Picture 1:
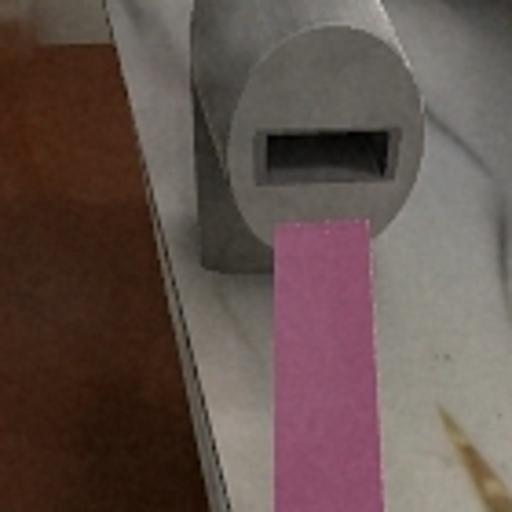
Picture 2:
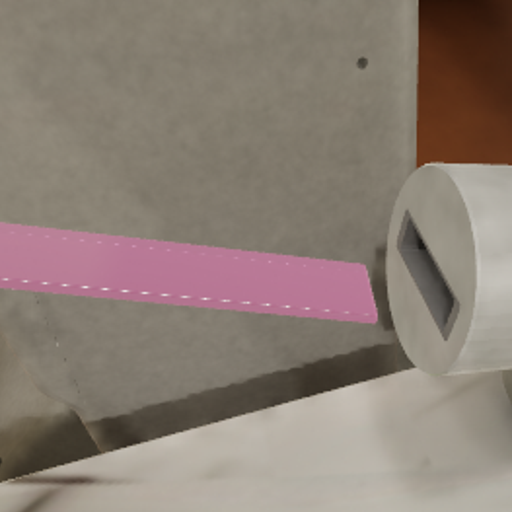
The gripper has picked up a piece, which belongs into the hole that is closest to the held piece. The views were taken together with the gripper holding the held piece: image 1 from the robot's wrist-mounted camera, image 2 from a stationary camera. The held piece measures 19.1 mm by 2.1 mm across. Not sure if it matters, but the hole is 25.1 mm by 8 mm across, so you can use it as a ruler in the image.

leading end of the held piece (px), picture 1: (321, 225)
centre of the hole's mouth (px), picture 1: (327, 156)
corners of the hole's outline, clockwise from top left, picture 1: (265, 134), (390, 130), (384, 177), (265, 181)
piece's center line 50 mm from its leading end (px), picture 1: (326, 411)
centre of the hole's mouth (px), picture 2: (425, 273)
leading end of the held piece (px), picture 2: (371, 293)
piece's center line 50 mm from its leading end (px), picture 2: (108, 265)
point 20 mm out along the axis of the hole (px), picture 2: (329, 276)
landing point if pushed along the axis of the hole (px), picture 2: (411, 291)
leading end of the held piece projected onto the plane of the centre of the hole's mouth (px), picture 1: (310, 197)
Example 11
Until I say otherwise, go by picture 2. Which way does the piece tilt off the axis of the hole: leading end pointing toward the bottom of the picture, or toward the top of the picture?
down
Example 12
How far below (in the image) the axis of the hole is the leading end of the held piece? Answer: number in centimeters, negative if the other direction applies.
+0.34
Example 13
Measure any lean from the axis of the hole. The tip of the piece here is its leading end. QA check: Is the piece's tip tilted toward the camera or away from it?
The tip is tilted 11° toward the camera.
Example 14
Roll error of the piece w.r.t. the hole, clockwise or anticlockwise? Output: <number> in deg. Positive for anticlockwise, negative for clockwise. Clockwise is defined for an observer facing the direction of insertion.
+8
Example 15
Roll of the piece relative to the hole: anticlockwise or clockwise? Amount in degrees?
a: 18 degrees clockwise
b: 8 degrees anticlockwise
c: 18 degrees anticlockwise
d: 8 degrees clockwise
b
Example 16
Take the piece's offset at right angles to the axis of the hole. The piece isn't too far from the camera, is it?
Yes, it is.
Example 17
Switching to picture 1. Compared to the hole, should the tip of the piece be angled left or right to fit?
Left.
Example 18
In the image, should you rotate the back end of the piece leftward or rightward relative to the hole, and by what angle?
Rightward, 12°
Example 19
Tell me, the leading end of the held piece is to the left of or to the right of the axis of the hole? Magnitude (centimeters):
left, 0.59 cm
